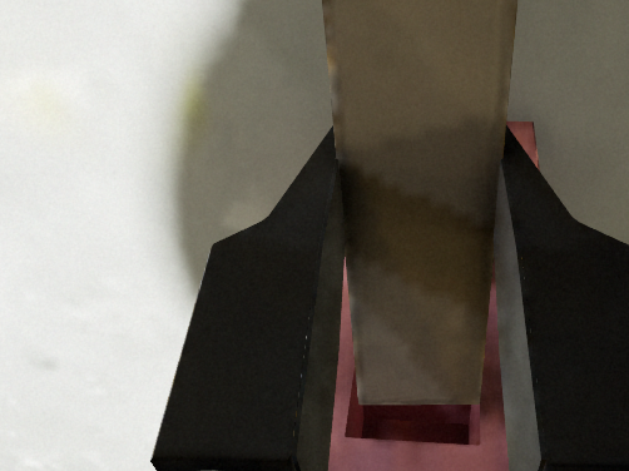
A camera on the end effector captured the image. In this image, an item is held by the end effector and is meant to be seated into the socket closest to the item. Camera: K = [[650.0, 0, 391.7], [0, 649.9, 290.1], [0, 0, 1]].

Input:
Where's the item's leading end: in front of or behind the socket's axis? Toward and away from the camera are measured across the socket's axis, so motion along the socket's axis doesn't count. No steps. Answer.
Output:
behind
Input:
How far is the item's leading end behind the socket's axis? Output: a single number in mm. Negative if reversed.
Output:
2
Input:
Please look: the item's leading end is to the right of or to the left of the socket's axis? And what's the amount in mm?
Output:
1 mm right
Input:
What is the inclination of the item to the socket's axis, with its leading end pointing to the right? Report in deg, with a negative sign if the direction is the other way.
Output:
1
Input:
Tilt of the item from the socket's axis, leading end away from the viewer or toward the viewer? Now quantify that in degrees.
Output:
7° toward
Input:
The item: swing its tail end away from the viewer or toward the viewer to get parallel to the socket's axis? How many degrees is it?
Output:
7° toward
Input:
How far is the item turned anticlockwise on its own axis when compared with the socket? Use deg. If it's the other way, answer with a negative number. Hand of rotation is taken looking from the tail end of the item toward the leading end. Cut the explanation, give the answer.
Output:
4
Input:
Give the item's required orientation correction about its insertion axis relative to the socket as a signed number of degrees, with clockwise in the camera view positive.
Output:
4°
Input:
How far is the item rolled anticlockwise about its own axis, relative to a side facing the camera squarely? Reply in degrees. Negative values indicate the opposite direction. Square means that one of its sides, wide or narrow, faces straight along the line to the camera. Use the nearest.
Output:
1
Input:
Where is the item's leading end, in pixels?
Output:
[418, 367]
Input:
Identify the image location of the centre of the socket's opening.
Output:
[415, 392]
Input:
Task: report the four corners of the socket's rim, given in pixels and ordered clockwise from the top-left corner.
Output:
[357, 345], [478, 351], [480, 445], [344, 437]
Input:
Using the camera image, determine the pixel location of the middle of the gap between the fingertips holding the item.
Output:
[419, 127]
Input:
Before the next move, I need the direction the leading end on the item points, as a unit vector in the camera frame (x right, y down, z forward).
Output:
[0.03, 0.76, 0.64]
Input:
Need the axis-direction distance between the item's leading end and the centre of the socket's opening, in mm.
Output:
5
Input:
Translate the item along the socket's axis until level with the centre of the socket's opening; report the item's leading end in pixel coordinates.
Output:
[417, 383]
